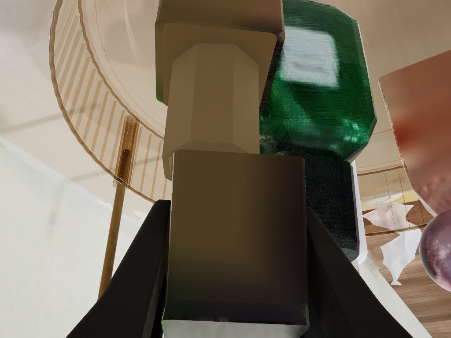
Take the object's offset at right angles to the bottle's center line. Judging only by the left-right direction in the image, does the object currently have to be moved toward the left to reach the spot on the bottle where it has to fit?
Yes

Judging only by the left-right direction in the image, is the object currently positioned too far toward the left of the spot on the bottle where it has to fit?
No

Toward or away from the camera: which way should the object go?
Toward the camera

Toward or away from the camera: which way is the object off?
Away from the camera

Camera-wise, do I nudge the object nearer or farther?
nearer

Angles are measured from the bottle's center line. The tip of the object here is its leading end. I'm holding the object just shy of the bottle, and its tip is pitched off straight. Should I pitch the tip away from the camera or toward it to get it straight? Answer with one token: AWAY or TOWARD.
AWAY

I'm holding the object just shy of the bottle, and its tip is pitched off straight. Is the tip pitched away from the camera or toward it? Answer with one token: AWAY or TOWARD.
TOWARD

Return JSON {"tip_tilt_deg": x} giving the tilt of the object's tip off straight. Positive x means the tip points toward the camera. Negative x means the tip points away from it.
{"tip_tilt_deg": 3}
